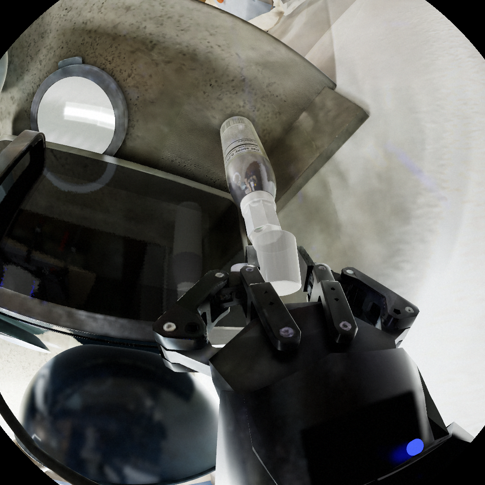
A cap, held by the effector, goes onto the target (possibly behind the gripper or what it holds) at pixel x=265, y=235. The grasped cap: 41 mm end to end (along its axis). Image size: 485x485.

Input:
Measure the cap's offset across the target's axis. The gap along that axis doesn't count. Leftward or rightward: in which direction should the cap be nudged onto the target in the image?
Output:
Leftward
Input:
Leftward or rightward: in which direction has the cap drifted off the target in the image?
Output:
Rightward
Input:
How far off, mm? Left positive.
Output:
-5.3 mm
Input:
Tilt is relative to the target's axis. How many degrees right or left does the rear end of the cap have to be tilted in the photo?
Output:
7° right.
